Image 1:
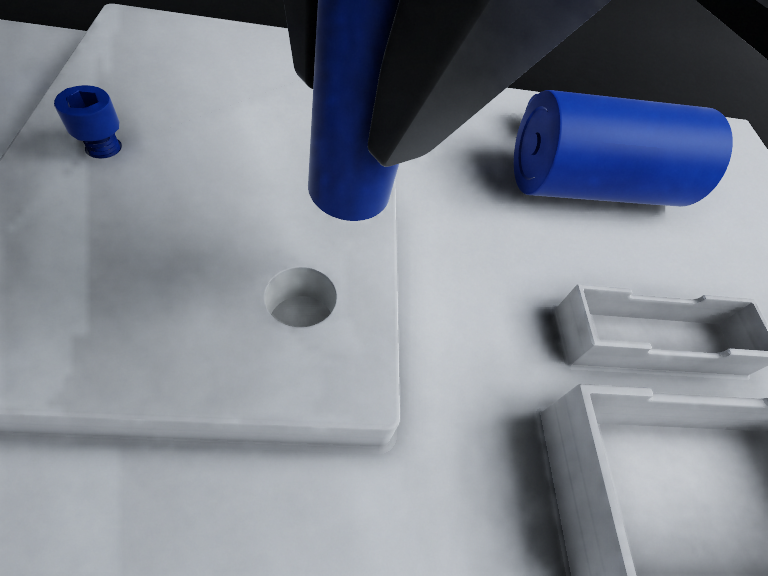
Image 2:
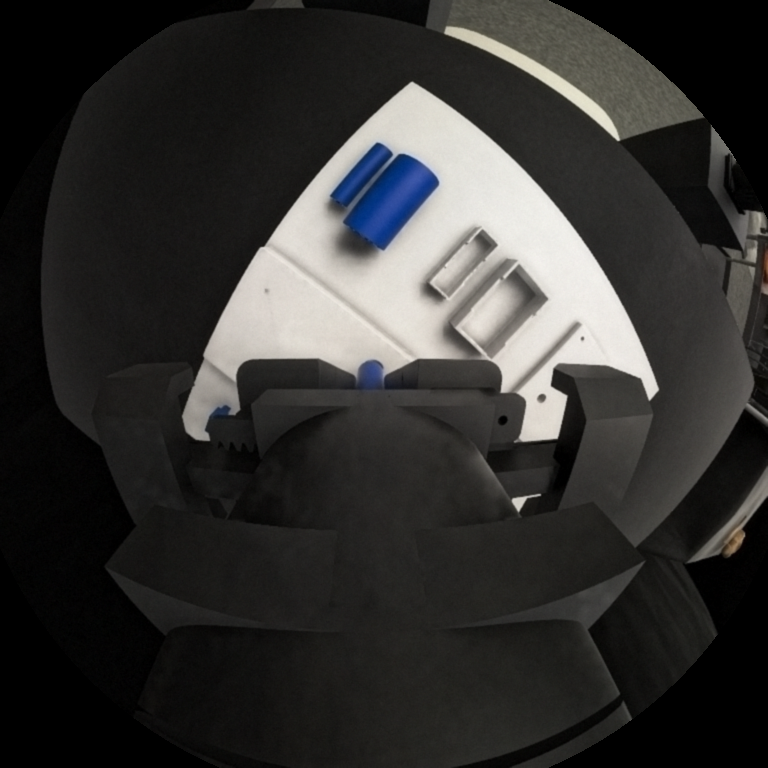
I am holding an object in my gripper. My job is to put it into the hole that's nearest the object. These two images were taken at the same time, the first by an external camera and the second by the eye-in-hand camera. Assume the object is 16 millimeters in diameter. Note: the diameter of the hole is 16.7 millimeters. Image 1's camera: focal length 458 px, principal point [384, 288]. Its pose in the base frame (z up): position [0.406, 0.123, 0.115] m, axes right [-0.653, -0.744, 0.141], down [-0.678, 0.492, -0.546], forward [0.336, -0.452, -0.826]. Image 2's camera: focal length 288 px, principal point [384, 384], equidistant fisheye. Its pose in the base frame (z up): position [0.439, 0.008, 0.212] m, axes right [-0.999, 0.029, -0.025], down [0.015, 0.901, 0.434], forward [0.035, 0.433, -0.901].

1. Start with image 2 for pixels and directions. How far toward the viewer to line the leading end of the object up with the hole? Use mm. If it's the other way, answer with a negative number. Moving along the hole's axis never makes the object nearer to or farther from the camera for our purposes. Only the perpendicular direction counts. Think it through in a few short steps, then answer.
Image 2: leading end at [370, 373], hole at [372, 370]
Image 1: leading end at [349, 190], hole at [301, 295]
Let g be the gap along the axis, d the offset away from image 2's camera, and s the offset to the right in image 2
s ≈ -1.1 mm
In image 2 it looks 1.8 mm out along the axis: 0.4 g + 0.92 d + 0.01 s = 1.8
In image 1 it looks 20.5 mm out along the axis: 0.53 g - 0.34 d - 0.78 s = 20.5
Solving: g = 30.0 mm, d = -11.1 mm
Answer: -11.1
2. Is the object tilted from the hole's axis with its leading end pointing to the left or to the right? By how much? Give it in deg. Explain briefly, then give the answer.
Leading end at [370, 373]
20 mm back along its center line: [370, 387]
If it were straight, that would be at [367, 387]
The difference has a component of 2.2 px to the right
At about 1.81 px/mm, that's 2.2 / 1.81 = 1.2 mm
Its back end leans asin(1.2 / 20) = 3° that way, so its leading end points to the left
Answer: 3° left
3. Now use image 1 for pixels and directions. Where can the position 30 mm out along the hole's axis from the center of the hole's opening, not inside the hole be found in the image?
[299, 209]
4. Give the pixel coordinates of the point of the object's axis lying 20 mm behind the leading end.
[363, 104]
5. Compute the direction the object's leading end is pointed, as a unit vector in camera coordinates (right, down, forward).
[-0.18, 0.50, 0.85]
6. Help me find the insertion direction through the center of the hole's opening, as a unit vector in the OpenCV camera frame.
[-0.14, 0.55, 0.83]
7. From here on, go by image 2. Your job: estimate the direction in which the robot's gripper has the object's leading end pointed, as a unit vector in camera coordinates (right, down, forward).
[-0.04, -0.43, 0.90]
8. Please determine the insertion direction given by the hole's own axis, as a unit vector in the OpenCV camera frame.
[0.03, -0.43, 0.90]
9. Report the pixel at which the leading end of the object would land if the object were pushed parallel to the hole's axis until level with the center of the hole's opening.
[373, 356]
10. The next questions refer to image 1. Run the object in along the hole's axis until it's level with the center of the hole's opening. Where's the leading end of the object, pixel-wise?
[339, 276]
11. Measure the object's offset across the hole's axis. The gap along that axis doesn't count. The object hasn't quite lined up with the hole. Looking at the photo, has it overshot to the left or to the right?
It has overshot to the right.
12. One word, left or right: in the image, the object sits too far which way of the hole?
right
